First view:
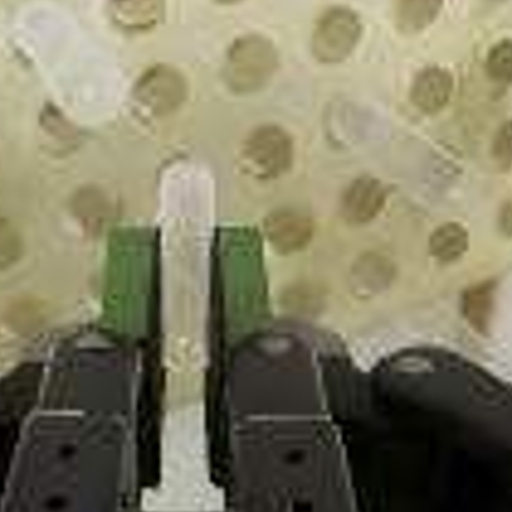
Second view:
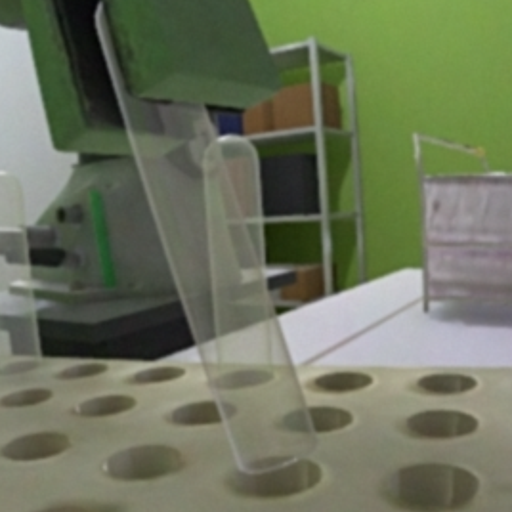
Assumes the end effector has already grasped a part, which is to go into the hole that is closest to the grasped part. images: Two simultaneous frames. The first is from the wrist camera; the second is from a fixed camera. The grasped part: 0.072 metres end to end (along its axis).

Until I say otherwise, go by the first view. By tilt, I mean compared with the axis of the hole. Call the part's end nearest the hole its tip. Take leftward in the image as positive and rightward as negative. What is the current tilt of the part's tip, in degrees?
-18°
